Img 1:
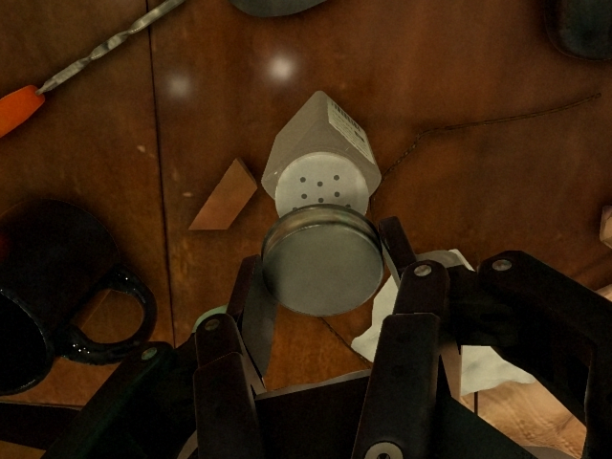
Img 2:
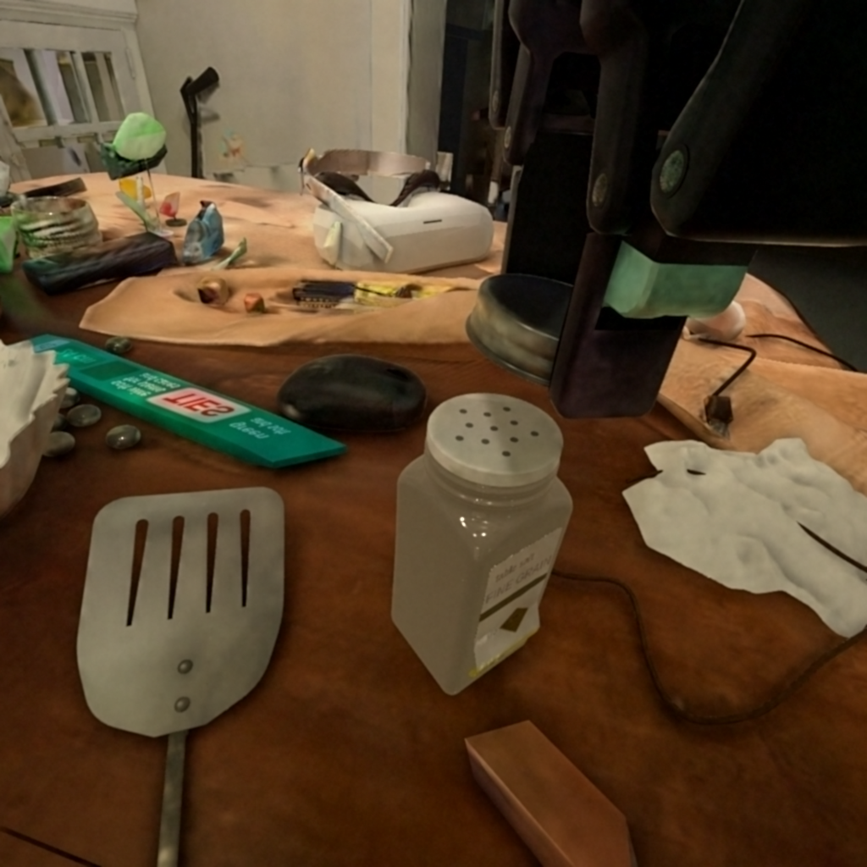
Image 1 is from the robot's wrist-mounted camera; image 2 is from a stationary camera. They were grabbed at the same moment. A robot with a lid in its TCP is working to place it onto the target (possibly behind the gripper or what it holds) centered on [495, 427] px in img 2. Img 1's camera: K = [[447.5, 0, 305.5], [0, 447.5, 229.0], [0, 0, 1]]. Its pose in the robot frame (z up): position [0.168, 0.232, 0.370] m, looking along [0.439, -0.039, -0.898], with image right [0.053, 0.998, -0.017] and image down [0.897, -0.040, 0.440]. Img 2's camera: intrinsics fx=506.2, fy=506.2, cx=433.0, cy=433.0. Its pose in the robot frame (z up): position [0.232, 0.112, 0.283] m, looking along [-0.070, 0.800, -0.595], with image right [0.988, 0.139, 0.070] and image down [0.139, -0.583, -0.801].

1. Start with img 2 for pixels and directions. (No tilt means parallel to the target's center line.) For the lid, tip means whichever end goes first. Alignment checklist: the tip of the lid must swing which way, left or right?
right

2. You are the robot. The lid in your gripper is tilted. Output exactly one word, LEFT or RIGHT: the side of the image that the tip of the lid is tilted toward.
LEFT

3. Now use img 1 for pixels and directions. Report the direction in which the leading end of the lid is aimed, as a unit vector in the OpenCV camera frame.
[-0.03, -0.57, 0.82]

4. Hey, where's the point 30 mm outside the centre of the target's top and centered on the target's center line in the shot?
(322, 233)

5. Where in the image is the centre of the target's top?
(321, 201)

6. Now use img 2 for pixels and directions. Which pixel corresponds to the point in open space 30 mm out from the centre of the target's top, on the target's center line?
(512, 332)

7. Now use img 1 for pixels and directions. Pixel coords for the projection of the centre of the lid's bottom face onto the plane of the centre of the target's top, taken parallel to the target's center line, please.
(320, 222)

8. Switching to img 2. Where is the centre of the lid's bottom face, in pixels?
(549, 348)

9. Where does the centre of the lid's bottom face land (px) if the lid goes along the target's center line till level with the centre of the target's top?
(529, 434)

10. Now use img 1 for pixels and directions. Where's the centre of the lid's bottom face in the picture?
(321, 254)

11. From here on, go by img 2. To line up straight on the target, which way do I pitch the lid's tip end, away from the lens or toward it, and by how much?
Away from the lens, 3°

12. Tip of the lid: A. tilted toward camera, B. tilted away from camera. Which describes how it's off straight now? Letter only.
A

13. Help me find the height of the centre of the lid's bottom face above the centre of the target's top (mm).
27.0

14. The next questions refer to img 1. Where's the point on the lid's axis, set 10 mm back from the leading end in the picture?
(323, 271)

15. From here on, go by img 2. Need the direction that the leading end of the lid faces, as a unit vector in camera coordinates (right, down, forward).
[-0.23, 0.79, 0.57]

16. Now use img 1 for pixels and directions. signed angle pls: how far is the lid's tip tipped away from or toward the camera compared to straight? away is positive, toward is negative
-9°

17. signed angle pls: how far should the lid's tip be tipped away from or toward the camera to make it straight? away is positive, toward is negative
+9°
